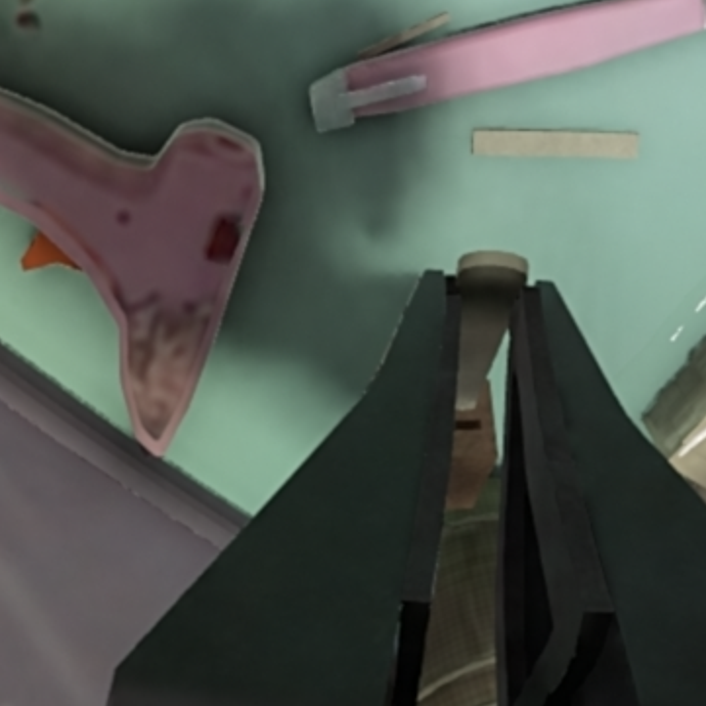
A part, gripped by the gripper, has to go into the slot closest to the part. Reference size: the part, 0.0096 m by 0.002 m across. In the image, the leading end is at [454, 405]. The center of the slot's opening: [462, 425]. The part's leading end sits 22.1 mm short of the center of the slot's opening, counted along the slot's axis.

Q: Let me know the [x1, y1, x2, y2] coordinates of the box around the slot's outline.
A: [442, 419, 482, 430]

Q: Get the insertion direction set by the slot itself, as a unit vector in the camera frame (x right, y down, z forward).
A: [-0.11, 0.52, 0.85]

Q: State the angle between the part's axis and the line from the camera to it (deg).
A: 10

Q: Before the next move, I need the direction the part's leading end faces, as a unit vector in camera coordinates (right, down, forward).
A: [-0.02, 0.29, 0.96]

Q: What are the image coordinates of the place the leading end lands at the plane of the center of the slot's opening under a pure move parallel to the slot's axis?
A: [443, 438]

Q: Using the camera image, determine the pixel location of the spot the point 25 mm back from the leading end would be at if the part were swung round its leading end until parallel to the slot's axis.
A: [469, 360]

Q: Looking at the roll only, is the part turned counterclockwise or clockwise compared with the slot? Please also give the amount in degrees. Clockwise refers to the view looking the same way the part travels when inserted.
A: 7° clockwise

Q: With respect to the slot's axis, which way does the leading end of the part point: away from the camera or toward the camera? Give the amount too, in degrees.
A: 15° away

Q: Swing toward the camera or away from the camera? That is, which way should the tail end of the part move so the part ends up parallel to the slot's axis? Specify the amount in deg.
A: 15° away

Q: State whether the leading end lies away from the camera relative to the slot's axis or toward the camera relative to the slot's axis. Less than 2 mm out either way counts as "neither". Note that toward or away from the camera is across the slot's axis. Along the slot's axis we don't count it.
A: Toward

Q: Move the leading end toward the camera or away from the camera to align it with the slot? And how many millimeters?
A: 6 mm away

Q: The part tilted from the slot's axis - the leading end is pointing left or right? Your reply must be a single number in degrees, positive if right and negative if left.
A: 0

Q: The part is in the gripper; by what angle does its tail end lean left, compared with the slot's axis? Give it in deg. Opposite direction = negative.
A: 0
